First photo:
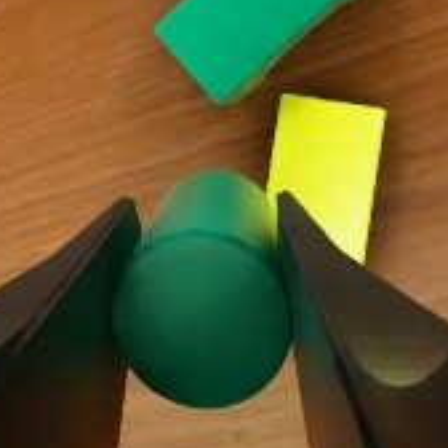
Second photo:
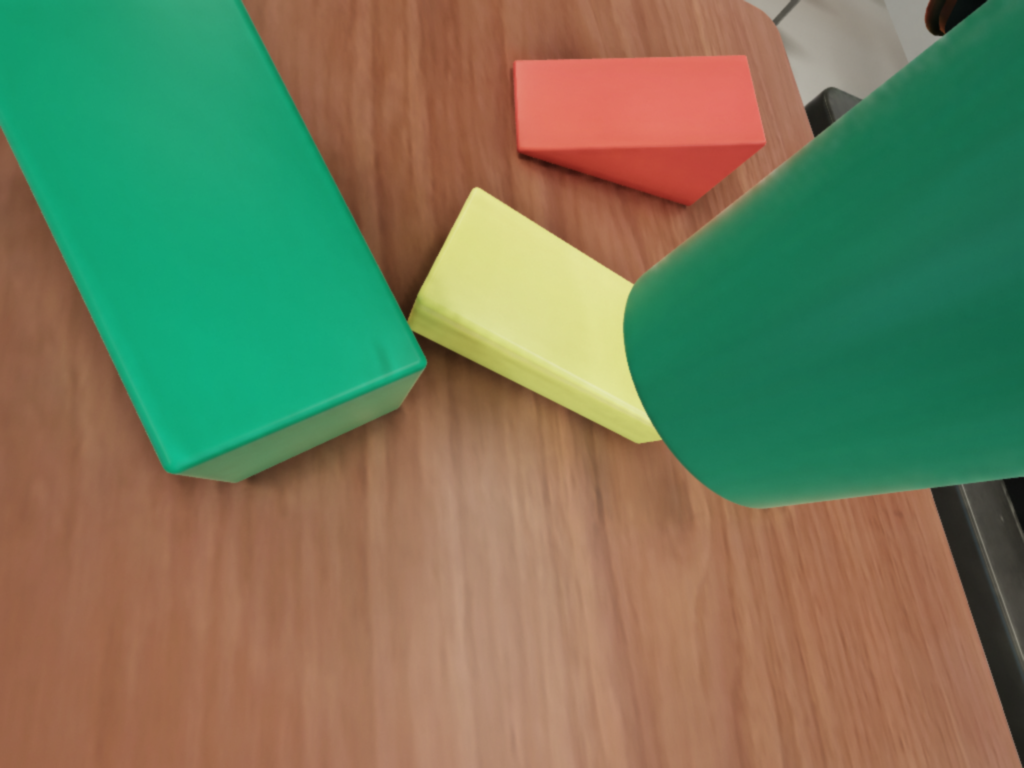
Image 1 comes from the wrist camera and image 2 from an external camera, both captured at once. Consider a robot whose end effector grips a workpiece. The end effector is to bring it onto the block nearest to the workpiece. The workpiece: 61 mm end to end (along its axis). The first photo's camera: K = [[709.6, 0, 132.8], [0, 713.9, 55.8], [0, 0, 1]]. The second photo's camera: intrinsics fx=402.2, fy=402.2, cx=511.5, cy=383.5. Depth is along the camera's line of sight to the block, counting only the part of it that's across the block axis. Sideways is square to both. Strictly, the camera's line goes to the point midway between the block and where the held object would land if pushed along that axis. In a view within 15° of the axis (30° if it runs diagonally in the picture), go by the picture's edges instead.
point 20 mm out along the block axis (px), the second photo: (652, 263)
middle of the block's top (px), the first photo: (316, 208)
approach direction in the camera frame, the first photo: [0.32, 0.06, 0.95]
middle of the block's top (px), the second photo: (583, 313)

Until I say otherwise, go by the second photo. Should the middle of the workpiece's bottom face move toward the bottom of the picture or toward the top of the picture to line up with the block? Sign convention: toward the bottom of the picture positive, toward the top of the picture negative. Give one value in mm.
-17.6
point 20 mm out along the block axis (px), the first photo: (310, 219)
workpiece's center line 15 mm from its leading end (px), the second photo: (865, 313)
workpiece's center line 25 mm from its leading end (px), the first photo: (212, 259)
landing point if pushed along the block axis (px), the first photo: (237, 211)
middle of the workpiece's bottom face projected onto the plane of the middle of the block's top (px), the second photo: (577, 420)

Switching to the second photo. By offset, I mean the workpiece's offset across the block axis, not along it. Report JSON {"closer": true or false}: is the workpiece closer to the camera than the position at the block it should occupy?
{"closer": true}

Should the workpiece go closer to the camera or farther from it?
Farther
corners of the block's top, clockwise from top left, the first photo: (280, 92), (387, 108), (354, 330), (248, 303)

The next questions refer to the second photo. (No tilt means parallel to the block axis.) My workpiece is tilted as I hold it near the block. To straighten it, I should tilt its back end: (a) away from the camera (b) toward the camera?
b

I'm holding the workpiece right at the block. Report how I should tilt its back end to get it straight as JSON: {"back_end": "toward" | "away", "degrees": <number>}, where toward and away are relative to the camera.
{"back_end": "toward", "degrees": 10.5}
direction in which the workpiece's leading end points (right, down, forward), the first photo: [0.15, -0.03, 0.99]
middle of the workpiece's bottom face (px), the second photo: (714, 378)

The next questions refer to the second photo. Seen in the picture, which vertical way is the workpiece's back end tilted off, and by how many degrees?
Up, 3.7°

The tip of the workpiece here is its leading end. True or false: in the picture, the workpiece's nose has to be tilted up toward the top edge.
True
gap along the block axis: 30.4 mm
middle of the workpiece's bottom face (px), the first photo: (216, 228)
